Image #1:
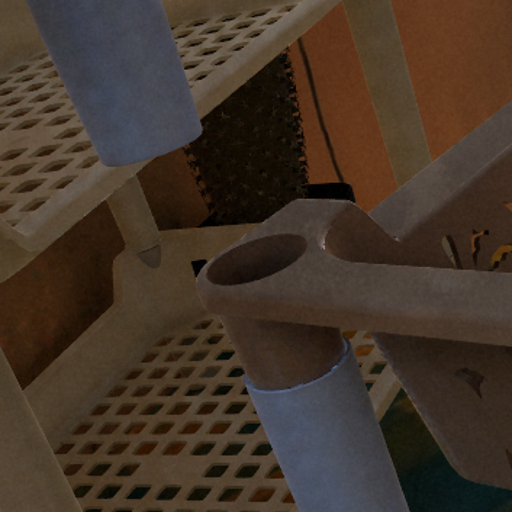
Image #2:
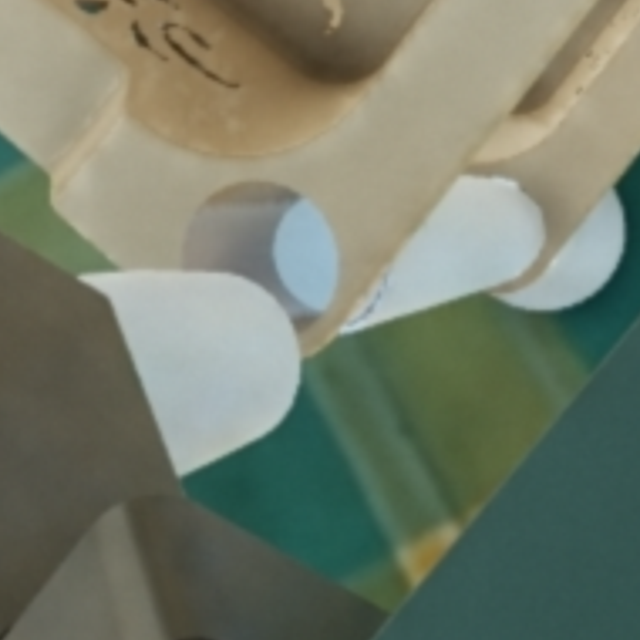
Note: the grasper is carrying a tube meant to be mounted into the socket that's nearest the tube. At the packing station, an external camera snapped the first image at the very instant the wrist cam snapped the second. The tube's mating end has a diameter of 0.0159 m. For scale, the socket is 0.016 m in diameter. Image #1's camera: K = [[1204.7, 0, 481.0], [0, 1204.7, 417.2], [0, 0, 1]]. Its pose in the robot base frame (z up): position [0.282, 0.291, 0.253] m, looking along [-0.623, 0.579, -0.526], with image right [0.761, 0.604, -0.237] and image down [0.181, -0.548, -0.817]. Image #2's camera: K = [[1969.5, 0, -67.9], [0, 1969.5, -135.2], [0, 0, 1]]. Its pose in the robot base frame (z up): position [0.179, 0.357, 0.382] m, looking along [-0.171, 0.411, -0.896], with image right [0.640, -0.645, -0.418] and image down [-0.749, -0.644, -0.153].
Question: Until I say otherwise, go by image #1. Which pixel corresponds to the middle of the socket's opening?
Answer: (257,259)

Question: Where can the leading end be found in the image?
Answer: (153,147)

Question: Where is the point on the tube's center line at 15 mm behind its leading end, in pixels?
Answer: (111,43)

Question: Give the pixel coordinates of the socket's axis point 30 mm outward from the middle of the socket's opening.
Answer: (186,71)

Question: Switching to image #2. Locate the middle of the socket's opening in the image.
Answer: (257,261)

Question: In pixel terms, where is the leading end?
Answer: (221,357)

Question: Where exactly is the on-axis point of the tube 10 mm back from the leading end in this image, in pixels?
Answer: (178,367)

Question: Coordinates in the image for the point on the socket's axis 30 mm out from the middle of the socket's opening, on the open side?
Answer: (165,270)

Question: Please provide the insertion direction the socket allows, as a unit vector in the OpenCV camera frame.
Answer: [0.42, 0.15, 0.90]

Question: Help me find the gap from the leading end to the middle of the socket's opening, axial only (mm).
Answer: 21

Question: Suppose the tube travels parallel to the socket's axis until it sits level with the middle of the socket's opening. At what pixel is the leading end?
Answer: (282,342)

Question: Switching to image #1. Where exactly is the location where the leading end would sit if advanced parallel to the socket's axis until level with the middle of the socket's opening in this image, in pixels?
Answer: (206,279)

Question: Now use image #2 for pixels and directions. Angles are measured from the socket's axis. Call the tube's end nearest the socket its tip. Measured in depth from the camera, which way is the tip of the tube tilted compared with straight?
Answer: Toward the camera

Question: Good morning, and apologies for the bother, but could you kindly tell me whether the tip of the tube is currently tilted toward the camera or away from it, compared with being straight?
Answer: Toward

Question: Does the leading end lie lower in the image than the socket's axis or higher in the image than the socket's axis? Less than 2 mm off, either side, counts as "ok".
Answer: lower

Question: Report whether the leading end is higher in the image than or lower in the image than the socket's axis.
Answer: lower

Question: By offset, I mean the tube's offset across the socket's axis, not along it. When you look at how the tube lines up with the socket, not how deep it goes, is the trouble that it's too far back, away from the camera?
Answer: No
